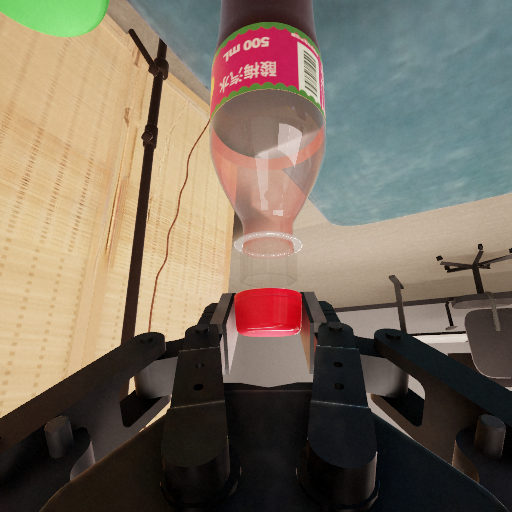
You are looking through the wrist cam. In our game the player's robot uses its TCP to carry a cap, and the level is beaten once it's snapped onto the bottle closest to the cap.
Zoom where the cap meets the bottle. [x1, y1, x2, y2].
[220, 260, 330, 370]
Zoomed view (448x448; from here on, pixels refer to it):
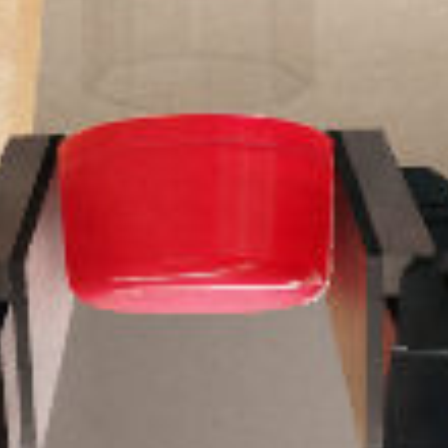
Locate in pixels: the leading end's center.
[195, 146]
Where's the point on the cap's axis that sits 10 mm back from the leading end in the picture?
[197, 232]
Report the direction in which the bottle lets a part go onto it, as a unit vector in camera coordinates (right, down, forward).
[0.01, -0.94, 0.34]
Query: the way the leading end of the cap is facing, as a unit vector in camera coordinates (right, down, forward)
[-0.01, -0.94, 0.35]
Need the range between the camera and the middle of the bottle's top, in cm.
14.5 cm
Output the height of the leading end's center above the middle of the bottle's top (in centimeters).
0.5 cm
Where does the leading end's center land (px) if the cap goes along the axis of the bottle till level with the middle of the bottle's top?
[195, 106]
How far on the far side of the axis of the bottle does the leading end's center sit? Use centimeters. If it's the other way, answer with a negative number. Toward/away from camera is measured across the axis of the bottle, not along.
+0.9
